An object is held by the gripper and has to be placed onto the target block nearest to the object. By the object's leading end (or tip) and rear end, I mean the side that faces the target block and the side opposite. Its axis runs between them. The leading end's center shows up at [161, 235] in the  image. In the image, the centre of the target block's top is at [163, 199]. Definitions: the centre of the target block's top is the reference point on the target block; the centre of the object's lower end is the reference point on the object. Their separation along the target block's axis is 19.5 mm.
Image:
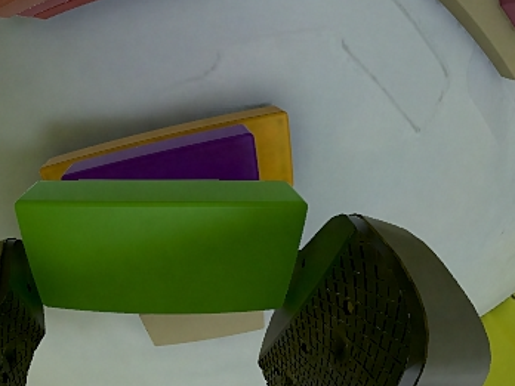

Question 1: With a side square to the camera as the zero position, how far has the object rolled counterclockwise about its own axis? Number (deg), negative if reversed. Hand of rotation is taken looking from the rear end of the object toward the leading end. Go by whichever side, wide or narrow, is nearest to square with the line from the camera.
+4
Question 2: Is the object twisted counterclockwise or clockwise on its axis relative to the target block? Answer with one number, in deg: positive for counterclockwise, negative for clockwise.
-13
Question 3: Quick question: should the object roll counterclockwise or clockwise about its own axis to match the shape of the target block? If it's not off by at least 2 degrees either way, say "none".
counterclockwise
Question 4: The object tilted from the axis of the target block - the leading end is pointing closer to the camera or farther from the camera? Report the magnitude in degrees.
farther, 3 degrees
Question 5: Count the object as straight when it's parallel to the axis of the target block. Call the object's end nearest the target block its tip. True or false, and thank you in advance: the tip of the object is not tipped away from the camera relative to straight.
False
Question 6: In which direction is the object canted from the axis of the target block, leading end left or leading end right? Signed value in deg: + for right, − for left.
0
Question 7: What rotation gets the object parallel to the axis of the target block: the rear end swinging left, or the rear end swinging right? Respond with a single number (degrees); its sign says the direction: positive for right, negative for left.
0
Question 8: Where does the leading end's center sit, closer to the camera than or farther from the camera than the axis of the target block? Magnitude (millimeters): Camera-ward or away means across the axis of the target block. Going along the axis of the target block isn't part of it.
closer, 0.5 mm
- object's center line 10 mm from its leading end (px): [159, 260]
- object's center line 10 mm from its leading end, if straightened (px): [159, 262]
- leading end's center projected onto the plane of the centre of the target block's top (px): [163, 198]
